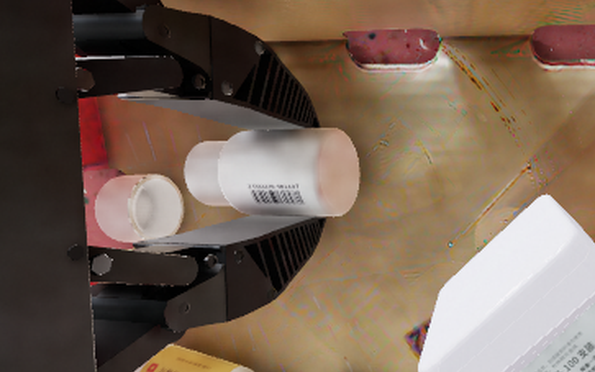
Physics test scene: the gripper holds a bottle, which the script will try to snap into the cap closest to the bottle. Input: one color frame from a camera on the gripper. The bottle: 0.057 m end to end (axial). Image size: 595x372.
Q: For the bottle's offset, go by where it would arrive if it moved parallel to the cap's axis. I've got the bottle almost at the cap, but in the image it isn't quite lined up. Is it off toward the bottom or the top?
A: top
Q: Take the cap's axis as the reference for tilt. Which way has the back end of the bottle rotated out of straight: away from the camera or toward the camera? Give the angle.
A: Toward the camera, 8°
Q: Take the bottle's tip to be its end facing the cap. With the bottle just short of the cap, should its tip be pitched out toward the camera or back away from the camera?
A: Out toward the camera
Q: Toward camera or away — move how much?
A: 12 mm away from the camera.
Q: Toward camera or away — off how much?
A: 12 mm toward the camera.
